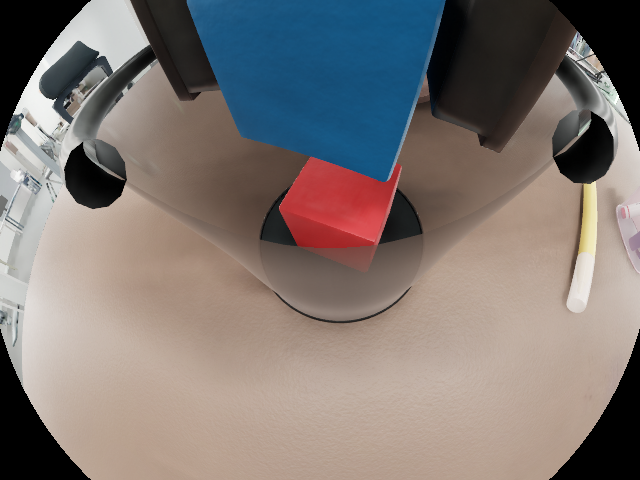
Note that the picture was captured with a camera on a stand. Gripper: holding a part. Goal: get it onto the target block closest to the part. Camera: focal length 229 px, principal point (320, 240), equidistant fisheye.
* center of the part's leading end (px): (337, 110)
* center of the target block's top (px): (343, 183)
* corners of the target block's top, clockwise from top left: (319, 141), (403, 163), (375, 243), (276, 208)
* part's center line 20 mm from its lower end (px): (338, 35)
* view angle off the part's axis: 52°
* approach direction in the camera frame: [0.11, 0.41, 0.91]
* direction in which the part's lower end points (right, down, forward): [0.04, 0.34, 0.94]
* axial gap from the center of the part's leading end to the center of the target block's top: 31 mm
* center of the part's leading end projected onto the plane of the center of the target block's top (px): (342, 184)
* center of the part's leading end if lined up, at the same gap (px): (339, 108)
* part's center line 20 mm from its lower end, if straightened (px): (330, 33)

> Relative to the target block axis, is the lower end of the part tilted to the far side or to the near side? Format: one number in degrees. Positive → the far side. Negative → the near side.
4

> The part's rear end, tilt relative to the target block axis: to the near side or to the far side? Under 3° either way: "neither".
near side

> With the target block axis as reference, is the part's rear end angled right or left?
right

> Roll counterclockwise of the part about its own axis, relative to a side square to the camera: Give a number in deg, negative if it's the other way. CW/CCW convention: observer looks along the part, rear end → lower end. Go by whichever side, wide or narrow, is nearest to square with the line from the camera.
-22

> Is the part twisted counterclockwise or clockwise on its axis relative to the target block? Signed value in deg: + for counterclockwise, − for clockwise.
-1

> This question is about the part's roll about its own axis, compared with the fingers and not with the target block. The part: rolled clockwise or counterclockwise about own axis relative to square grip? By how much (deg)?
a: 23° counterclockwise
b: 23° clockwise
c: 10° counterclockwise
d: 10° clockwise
d
